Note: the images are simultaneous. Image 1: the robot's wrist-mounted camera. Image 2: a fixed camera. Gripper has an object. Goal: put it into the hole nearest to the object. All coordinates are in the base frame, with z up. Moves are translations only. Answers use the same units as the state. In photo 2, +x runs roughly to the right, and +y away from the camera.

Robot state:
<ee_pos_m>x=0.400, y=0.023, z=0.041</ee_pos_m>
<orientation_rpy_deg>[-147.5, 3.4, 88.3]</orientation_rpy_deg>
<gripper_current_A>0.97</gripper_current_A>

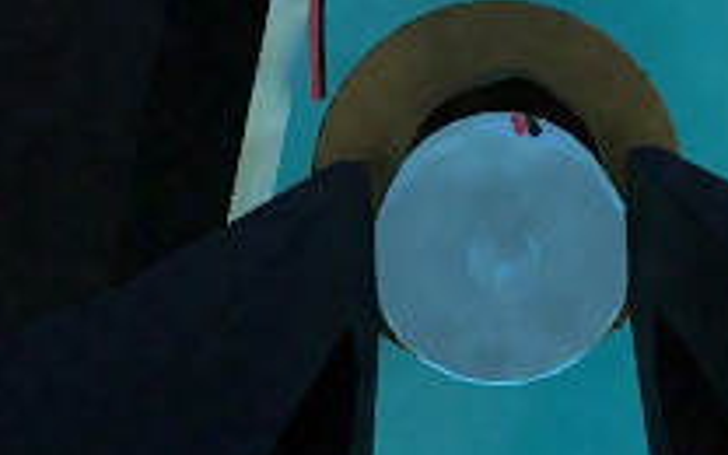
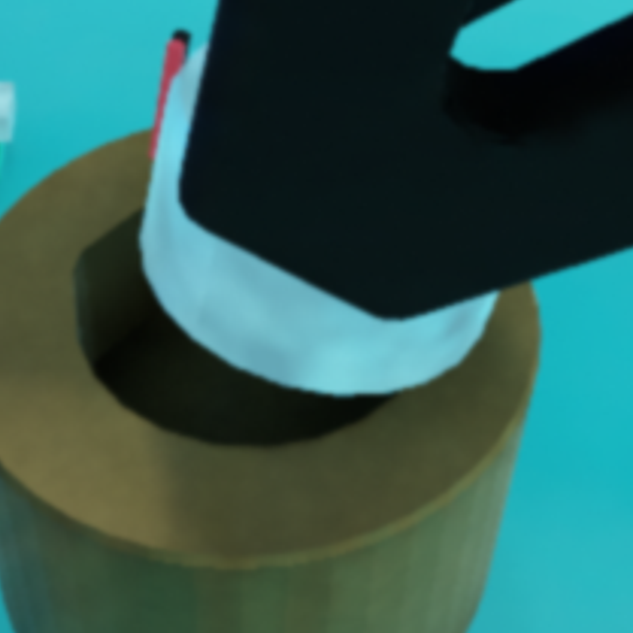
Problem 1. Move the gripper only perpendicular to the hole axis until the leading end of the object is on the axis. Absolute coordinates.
x=0.396, y=0.023, z=0.041

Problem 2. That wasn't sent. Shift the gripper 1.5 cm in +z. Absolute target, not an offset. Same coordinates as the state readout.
x=0.400, y=0.023, z=0.056
